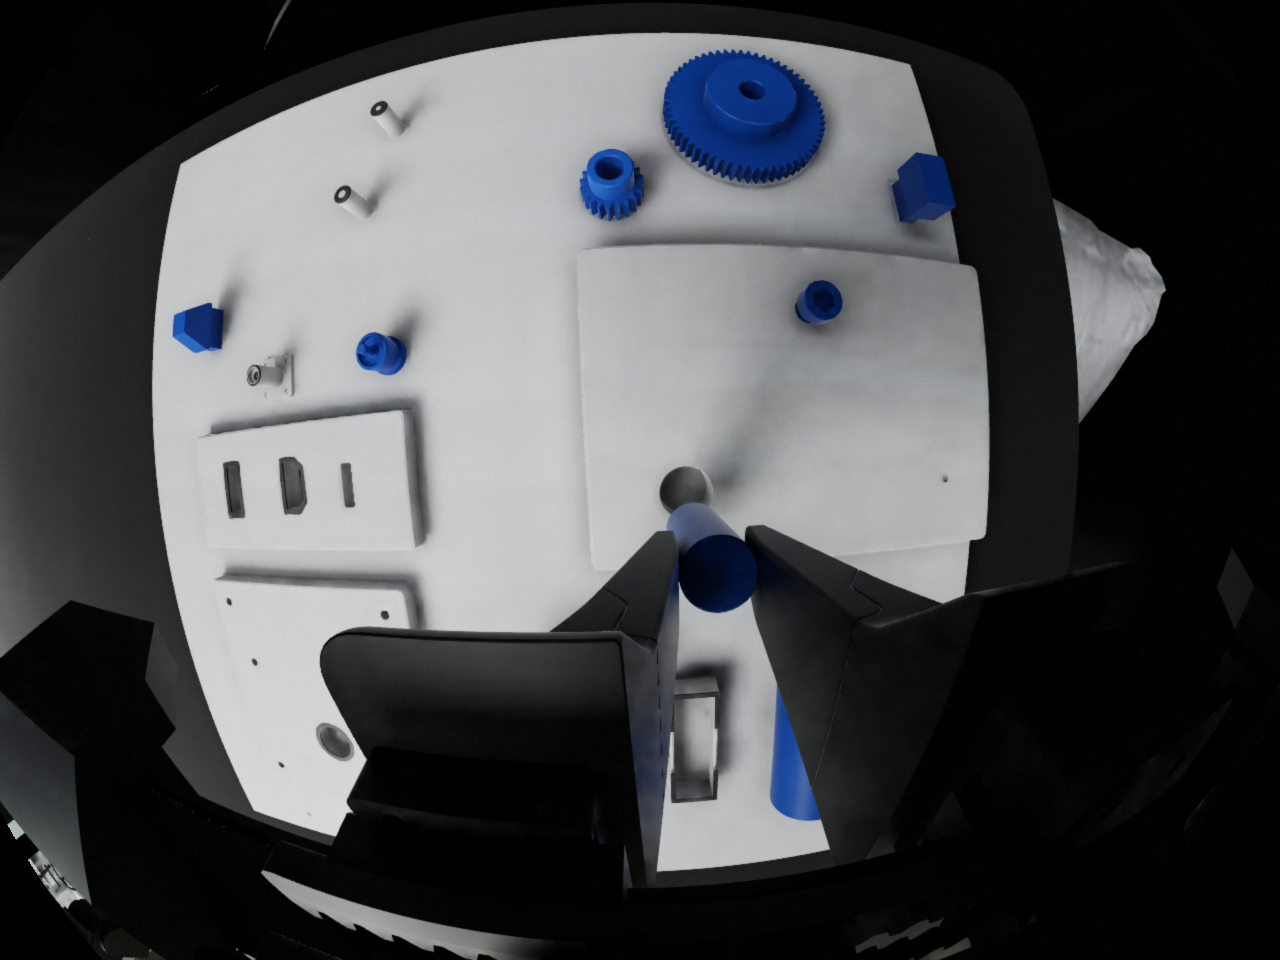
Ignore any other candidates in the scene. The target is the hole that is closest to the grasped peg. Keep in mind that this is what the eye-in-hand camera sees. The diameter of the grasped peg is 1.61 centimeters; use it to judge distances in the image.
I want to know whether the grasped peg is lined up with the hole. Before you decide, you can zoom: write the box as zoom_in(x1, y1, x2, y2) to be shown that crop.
zoom_in(610, 410, 820, 620)
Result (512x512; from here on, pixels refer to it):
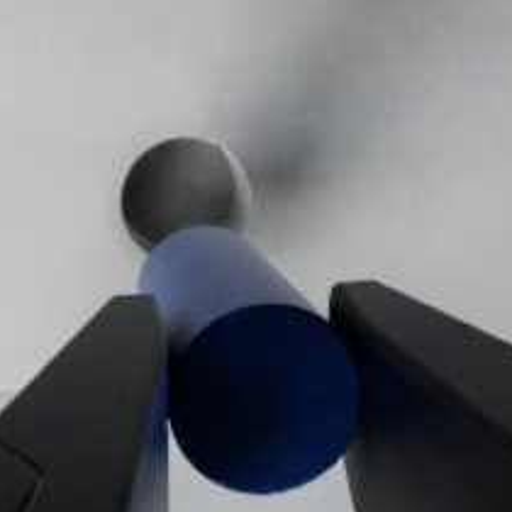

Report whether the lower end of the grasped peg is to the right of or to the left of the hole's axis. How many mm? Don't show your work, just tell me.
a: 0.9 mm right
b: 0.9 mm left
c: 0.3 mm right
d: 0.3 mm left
a

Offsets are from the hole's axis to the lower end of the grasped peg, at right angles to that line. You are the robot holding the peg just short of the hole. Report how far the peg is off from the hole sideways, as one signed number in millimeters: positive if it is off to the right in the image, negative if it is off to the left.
+0.9 mm

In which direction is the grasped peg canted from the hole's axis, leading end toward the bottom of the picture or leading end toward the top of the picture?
down

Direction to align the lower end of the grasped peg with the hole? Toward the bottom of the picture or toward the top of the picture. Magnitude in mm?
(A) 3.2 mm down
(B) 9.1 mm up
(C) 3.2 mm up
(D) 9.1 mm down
B

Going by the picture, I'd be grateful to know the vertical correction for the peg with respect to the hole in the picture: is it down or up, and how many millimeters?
Up, 9.1 mm
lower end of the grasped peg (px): (203, 291)
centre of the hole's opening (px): (186, 201)
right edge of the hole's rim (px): (250, 201)
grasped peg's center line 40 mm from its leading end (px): (251, 373)
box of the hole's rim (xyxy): [122, 136, 249, 265]
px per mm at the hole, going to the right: 7.6

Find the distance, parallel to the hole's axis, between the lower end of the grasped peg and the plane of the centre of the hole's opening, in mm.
Unclear from nearly end-on: probably 2 to 19 mm. A look from the side would settle it.
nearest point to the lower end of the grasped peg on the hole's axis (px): (197, 216)
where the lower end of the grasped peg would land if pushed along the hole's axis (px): (192, 270)
